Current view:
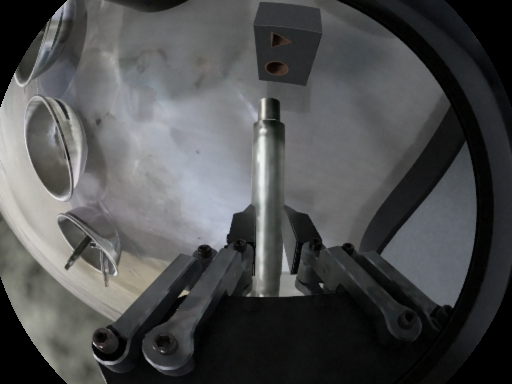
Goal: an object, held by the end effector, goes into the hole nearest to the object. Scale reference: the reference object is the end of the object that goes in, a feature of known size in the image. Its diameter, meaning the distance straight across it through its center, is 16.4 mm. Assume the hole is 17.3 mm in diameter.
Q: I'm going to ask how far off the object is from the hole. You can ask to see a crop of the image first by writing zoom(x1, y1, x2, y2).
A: zoom(190, 30, 350, 190)
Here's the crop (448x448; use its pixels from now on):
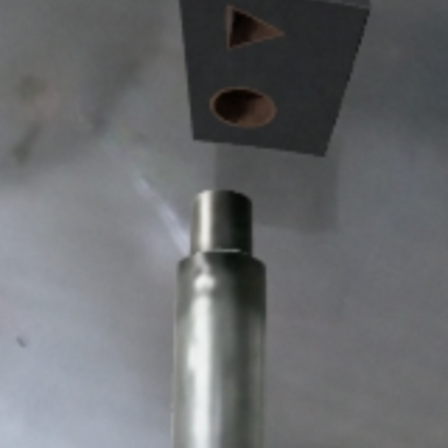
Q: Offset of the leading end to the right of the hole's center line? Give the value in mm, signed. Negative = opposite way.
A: -2.3
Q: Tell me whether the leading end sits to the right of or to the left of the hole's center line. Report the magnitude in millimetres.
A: left, 2.3 mm
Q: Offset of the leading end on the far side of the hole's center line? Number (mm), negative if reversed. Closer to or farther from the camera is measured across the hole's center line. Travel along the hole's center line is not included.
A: 0.2
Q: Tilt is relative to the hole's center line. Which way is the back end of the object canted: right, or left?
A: It's canted right.
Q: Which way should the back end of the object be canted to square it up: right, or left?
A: It should be canted left.
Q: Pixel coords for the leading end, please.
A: (221, 204)
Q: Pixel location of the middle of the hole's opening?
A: (242, 108)
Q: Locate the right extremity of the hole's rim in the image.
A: (272, 112)
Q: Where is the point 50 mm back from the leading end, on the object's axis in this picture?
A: (219, 386)
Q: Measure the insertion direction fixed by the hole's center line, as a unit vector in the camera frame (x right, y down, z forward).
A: [0.14, -0.99, 0.02]
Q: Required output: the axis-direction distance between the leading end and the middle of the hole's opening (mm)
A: 35.4 mm
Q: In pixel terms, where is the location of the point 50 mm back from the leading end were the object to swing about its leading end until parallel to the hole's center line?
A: (195, 384)
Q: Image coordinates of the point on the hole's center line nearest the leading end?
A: (229, 205)
